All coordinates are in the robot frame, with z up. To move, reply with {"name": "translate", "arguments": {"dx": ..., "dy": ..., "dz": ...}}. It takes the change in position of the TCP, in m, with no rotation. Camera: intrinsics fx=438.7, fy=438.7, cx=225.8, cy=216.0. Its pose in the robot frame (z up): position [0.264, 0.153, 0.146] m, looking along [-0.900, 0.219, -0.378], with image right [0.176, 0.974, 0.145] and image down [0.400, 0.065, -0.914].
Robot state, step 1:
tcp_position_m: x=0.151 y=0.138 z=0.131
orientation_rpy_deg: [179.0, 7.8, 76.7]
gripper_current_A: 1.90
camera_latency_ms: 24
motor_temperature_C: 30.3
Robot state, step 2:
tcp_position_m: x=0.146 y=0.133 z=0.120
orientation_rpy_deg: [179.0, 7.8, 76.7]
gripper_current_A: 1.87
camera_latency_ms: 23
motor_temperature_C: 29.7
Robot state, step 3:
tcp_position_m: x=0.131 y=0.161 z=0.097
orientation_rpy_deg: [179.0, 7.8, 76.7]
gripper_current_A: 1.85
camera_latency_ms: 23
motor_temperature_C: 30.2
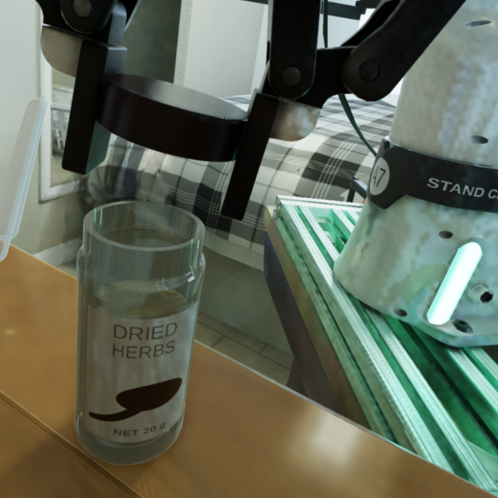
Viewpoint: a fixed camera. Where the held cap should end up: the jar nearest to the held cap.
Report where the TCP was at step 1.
x=0.151 y=0.138 z=0.131
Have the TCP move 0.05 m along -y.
{"name": "translate", "arguments": {"dx": 0.000, "dy": -0.050, "dz": 0.000}}
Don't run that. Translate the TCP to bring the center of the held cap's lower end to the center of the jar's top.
{"name": "translate", "arguments": {"dx": 0.001, "dy": -0.005, "dz": -0.029}}
